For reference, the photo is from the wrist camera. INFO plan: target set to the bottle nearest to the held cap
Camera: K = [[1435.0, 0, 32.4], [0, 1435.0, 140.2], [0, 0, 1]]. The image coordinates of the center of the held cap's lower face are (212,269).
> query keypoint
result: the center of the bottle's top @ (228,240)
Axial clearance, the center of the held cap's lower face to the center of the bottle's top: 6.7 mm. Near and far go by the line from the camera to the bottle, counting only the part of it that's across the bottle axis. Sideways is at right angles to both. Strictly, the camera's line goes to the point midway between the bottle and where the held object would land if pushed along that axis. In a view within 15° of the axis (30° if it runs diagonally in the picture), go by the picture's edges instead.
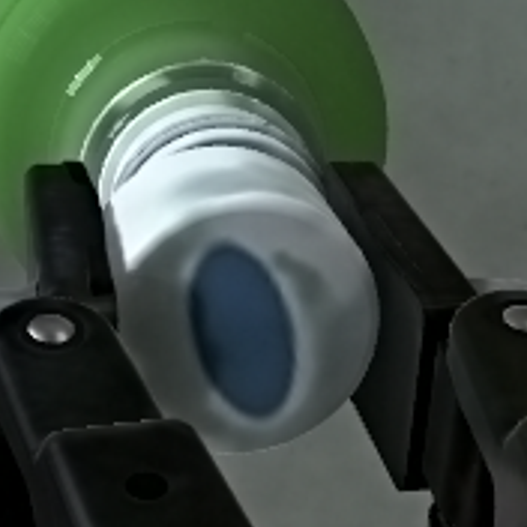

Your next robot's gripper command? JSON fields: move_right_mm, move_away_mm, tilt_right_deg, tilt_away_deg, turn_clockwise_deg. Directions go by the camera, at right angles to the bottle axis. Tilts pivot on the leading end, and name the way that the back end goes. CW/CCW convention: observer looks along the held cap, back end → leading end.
{"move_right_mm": 3.1, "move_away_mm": 0.0, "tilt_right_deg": -1, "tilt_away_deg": -4, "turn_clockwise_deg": 0}
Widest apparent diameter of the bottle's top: 218 px
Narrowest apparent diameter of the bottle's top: 204 px
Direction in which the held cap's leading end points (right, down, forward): [-0.07, -0.30, 0.95]
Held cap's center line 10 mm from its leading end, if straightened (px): (225,300)
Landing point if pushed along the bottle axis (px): (204,251)
